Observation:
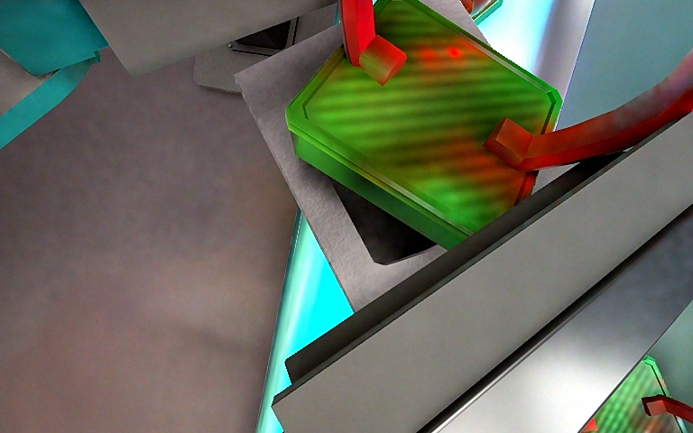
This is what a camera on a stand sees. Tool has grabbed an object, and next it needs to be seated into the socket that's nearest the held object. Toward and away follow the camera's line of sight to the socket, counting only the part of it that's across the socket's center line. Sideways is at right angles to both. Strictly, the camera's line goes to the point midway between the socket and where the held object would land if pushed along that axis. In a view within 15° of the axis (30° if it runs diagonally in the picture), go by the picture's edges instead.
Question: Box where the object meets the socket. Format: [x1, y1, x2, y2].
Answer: [200, 0, 610, 410]
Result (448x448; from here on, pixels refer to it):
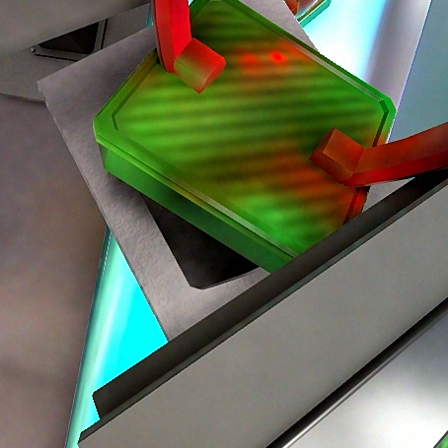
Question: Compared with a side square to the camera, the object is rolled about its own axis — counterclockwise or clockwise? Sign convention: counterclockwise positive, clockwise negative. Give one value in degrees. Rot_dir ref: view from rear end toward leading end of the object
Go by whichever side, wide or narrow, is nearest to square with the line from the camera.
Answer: 6
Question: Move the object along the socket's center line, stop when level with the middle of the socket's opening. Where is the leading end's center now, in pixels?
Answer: [233, 159]
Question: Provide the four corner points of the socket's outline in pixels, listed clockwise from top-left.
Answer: [91, 103], [256, 21], [381, 209], [201, 306]
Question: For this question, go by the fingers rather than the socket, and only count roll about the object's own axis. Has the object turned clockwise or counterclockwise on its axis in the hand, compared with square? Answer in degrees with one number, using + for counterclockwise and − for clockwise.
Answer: 28
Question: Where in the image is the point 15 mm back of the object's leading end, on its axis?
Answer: [282, 91]
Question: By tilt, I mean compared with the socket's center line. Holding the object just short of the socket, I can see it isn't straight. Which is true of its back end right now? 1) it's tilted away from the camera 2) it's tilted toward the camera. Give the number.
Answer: 1
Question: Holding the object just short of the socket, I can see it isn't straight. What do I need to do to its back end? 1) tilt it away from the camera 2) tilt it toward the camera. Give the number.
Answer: 2
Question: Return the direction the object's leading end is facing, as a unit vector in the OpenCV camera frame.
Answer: [-0.21, 0.30, 0.93]
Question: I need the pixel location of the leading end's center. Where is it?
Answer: [240, 144]
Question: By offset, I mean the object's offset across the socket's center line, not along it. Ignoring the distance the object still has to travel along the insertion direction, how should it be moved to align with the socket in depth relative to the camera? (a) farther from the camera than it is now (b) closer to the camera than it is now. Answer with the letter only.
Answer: a
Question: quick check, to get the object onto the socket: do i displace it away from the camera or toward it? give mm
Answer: away from the camera, 0.8 mm
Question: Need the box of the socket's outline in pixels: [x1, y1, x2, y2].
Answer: [91, 21, 381, 306]
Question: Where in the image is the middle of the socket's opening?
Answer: [230, 154]
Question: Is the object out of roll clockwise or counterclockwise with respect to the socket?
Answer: counterclockwise
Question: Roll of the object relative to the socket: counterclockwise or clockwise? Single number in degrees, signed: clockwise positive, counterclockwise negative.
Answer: -31
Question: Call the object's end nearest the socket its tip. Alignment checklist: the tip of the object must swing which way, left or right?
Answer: right
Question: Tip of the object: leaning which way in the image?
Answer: Left
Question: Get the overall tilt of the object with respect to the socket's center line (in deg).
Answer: 16
